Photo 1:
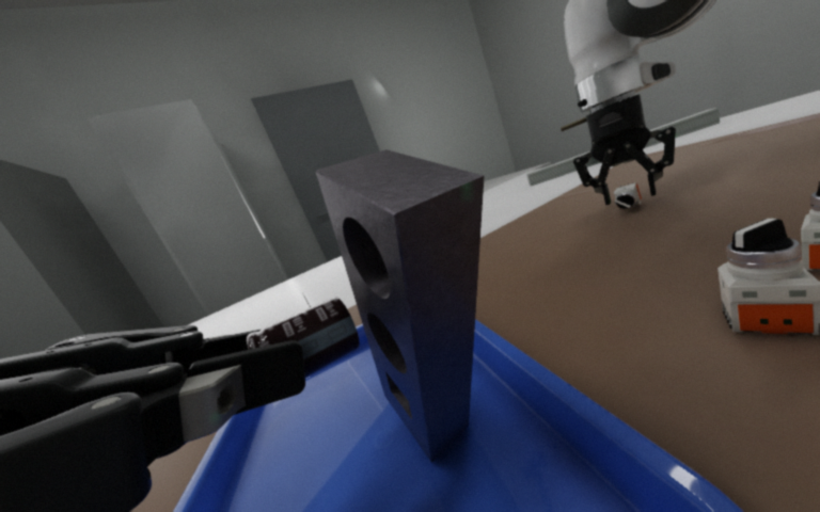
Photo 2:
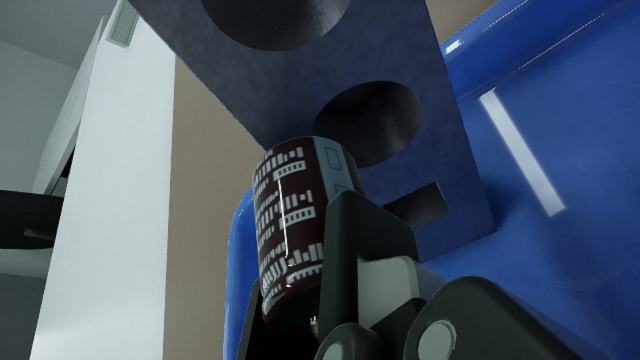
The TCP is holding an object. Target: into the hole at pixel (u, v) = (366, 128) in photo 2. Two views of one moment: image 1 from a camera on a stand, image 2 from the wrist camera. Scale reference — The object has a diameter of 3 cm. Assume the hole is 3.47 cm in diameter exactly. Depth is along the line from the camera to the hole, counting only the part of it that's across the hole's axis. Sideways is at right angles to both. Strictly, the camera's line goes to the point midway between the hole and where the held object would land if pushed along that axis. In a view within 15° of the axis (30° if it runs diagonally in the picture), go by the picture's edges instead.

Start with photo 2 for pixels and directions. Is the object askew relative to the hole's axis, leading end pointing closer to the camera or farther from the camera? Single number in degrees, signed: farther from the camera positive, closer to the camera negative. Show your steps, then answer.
Leading end at [304, 174]
20 mm back along its center line: [314, 228]
If it were straight, that would be at [319, 230]
The difference has a component of 3.6 px closer to the camera
At about 2.2 px/mm, that's 3.6 / 2.2 = 1.6 mm
Its rear end leans asin(1.6 / 20) = 5° that way, so its leading end points farther from the camera
So: 5
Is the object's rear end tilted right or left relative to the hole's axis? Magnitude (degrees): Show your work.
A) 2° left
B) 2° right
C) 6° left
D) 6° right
Leading end at [304, 174]
20 mm back along its center line: [314, 228]
If it were straight, that would be at [319, 230]
The difference has a component of 3.0 px left
At about 3.85 px/mm, that's 3.0 / 3.85 = 0.8 mm
Its rear end leans asin(0.8 / 20) = 2° that way, so its leading end points right
So: A
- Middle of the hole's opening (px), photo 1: [385, 342]
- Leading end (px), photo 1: [347, 321]
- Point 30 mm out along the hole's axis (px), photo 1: [331, 379]
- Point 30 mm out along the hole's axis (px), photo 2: [400, 205]
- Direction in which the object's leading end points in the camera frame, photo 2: [-0.16, -0.70, 0.70]
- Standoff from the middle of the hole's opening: 9.7 mm
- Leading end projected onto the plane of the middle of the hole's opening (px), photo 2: [297, 151]
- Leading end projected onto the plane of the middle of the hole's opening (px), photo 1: [363, 312]
